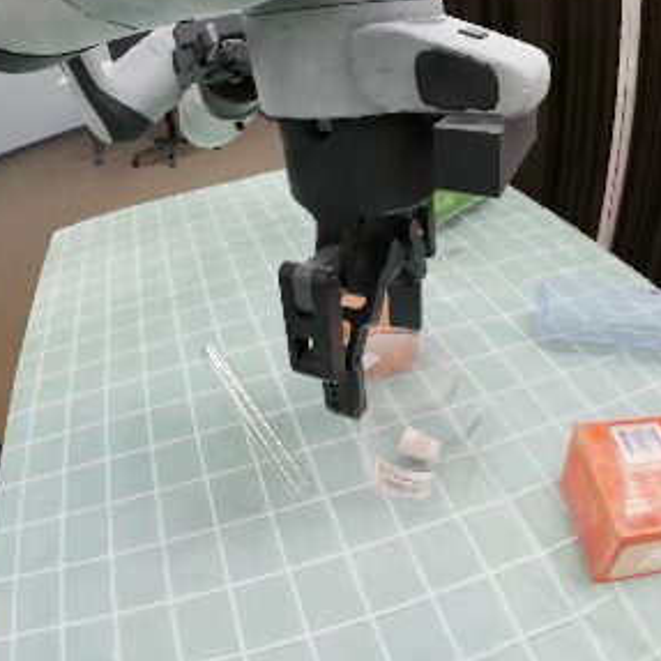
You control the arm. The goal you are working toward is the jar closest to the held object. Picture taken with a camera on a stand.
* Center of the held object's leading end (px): (391, 379)
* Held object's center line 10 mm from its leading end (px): (390, 366)
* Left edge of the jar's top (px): (364, 397)
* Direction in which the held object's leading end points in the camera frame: [0.16, 0.71, 0.68]
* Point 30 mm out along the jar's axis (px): (425, 361)
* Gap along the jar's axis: 10.4 mm
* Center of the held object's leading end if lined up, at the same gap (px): (424, 386)
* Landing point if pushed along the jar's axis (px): (391, 391)
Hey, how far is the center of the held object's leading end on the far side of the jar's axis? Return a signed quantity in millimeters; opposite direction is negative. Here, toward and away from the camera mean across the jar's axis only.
+6.2
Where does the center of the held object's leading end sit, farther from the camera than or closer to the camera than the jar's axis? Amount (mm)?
Farther, 6.2 mm
